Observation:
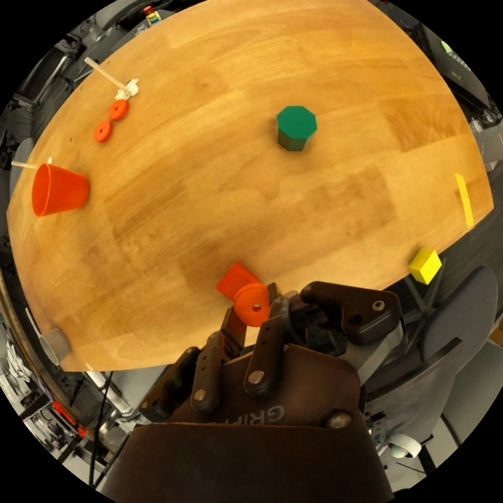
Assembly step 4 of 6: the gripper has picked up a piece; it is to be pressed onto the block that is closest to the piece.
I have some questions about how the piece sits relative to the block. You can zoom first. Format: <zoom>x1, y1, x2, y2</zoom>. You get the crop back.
<zoom>170, 210, 310, 350</zoom>
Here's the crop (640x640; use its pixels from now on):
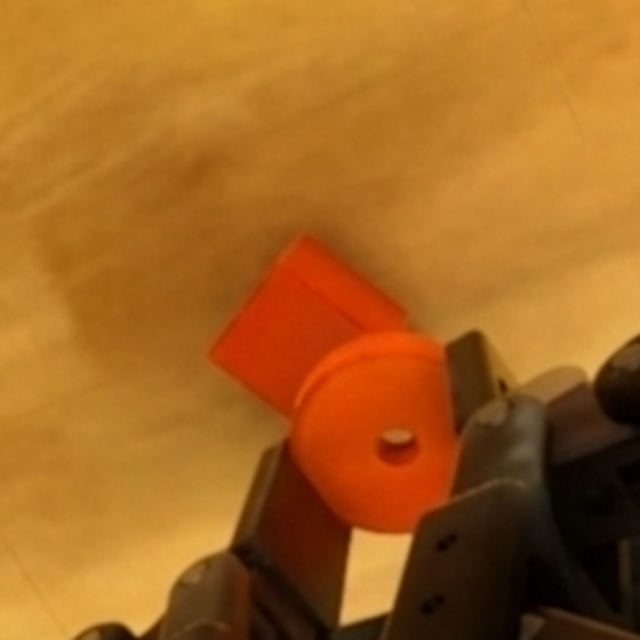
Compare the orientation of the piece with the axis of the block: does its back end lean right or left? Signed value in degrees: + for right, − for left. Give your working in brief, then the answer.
Leading end at (395, 424)
10 mm back along its center line: (394, 449)
If it were straight, that would be at (390, 448)
The difference has a component of 4.1 px right
At about 5.73 px/mm, that's 4.1 / 5.73 = 0.7 mm
Its back end leans asin(0.7 / 10) = 4° that way, so its leading end points left
=> 4
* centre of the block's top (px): (300, 357)
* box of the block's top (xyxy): [203, 261, 401, 447]
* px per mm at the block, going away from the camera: 4.3
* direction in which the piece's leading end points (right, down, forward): [0.03, -0.18, 0.98]
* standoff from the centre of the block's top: 26.3 mm
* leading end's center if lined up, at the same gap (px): (274, 406)
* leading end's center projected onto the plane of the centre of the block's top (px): (405, 372)
